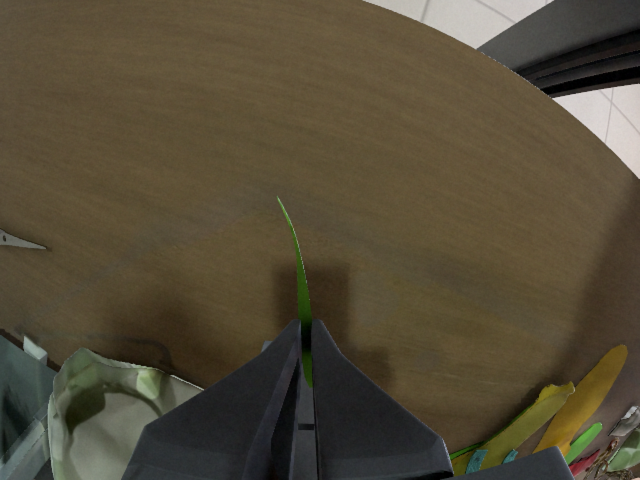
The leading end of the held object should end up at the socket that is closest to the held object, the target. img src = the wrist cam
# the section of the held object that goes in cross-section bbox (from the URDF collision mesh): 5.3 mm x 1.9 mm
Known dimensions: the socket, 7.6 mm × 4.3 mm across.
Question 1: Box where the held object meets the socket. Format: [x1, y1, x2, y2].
[270, 320, 400, 450]
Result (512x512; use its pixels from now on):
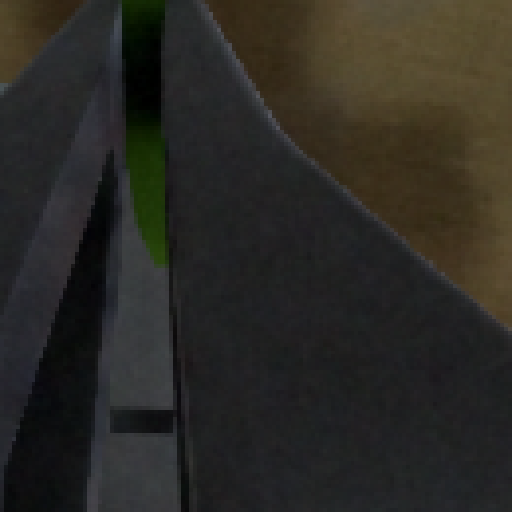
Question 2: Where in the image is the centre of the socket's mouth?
[142, 420]
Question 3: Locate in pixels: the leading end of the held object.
[164, 260]
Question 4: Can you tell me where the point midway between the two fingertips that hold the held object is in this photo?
[146, 47]
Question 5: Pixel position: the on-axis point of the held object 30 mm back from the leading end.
[138, 50]
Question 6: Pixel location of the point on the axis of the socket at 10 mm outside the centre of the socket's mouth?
[142, 366]
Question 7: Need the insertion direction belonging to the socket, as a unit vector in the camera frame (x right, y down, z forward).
[-0.03, 0.97, 0.25]
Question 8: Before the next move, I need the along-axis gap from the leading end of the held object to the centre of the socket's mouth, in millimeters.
22 mm
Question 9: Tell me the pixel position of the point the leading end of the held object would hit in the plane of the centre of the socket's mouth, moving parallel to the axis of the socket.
[161, 390]
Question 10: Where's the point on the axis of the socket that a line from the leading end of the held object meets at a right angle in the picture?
[142, 291]
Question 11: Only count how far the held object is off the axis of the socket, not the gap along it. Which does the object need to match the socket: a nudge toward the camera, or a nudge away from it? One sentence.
It needs a nudge toward the camera.
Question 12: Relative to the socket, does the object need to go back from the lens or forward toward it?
Forward toward the lens, 5 mm.
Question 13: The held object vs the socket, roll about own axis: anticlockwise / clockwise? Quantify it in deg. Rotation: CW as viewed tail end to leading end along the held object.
Can't tell exactly from this view: somewhere between 8.0° clockwise and 21.0° anticlockwise. A closer look or another angle would help.
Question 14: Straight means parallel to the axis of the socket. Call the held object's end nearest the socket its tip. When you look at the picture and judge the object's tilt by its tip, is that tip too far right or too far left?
The tip is too far right.
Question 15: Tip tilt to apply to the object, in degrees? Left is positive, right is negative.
+5.5°
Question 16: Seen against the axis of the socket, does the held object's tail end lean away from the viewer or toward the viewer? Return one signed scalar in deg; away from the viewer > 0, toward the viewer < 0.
-5.4
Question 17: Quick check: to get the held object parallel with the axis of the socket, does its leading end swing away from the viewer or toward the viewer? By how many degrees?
Toward, 5.4°
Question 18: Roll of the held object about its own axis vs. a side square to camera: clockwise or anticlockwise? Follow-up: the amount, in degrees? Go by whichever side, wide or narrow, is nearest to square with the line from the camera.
Hard to tell from this view: probably between 12.0° clockwise and 17.0° anticlockwise. I'd look again from closer, or from another side.
